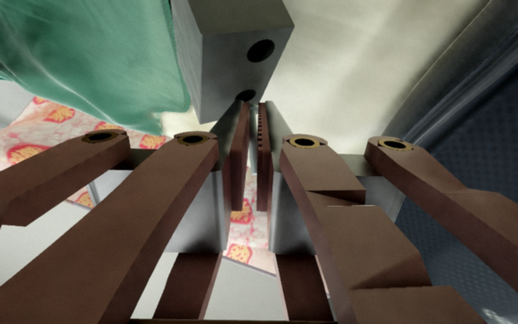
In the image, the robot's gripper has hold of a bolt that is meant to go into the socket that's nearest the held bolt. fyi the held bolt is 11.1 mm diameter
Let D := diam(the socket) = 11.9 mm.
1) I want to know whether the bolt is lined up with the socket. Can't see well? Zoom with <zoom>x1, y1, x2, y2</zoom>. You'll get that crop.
<zoom>210, 50, 340, 180</zoom>
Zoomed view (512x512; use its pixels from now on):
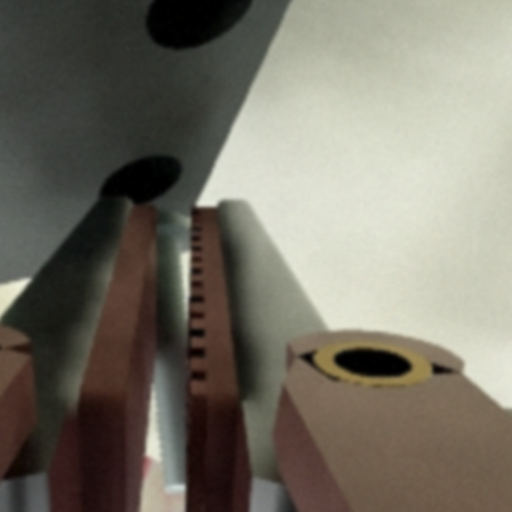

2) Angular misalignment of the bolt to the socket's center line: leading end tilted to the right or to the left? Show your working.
Leading end at (155, 219)
30 mm back along its center line: (180, 433)
If it were straight, that would be at (237, 418)
The difference has a component of 58.2 px to the left
At about 7.72 px/mm, that's 58.2 / 7.72 = 7.5 mm
Its rear end leans asin(7.5 / 30) = 14° that way, so its leading end points to the right
=> Right

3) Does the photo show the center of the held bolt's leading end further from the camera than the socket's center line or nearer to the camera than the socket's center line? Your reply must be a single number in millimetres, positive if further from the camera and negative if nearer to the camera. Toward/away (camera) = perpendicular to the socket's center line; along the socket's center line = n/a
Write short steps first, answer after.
Leading end at (155, 219), socket at (140, 183)
Gap along the axis ≈ 4.6 mm
Pushed straight in, it lands at (143, 191)
Its miss has a component of 8.5 px further from the camera
Scale that way ≈ 3.57 px/mm
Offset = 8.5 / 3.57 = 2.4 mm
=> 2.4

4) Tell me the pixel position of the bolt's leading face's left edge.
(119, 225)

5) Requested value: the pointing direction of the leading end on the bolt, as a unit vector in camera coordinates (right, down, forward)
[-0.12, -0.97, 0.20]
